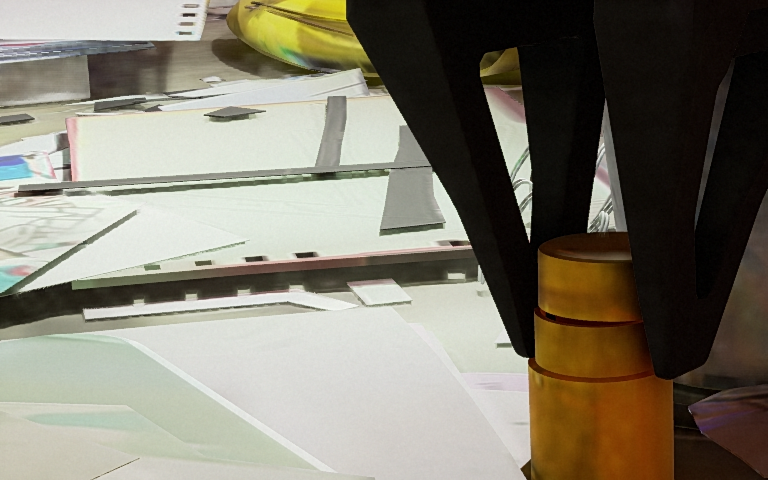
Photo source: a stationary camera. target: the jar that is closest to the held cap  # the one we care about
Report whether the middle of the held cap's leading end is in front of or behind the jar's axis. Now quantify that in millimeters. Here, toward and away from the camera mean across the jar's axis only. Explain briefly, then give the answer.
Bottom at (614, 303), jar at (598, 308)
Gap along the axis ≈ 1.2 mm
Pushed straight on, it lands at (614, 309)
Its miss has a component of 1.3 px toward the viewer
Scale that way ≈ 1.5 px/mm
Offset = 1.3 / 1.5 = 0.9 mm
So: 0.9 mm in front
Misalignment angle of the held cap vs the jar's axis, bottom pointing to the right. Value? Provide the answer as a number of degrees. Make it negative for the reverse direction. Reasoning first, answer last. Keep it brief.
Bottom at (614, 303)
10 mm back along its center line: (613, 251)
If it were straight, that would be at (613, 252)
The difference has a component of 0.8 px to the right
At about 5.37 px/mm, that's 0.8 / 5.37 = 0.1 mm
Its tail end leans asin(0.1 / 10) = 1° that way, so its bottom points to the left
So: -1
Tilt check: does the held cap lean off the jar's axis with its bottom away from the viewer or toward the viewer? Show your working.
Bottom at (614, 303)
10 mm back along its center line: (613, 251)
If it were straight, that would be at (613, 252)
The difference has a component of 0.7 px away from the viewer
At about 1.38 px/mm, that's 0.7 / 1.38 = 0.5 mm
Its tail end leans asin(0.5 / 10) = 3° that way, so its bottom points toward the viewer
So: Toward
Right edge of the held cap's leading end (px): (690, 303)
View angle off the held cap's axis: 77 degrees
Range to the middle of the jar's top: 41.1 cm
